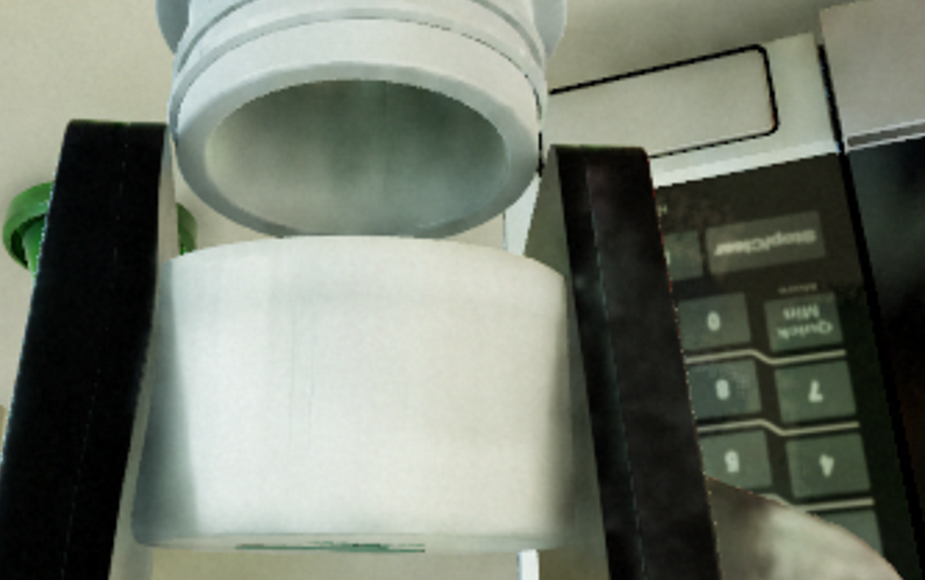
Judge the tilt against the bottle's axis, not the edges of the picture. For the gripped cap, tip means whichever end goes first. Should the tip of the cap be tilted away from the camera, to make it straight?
Yes

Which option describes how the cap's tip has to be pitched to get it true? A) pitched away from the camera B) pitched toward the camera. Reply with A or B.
A

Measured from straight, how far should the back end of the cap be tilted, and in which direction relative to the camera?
14°, toward the camera

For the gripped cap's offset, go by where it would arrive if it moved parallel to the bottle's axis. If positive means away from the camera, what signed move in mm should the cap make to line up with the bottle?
-3.7 mm

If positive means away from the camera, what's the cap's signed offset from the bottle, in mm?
+3.7 mm

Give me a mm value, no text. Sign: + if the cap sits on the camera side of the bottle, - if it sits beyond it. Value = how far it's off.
-3.7
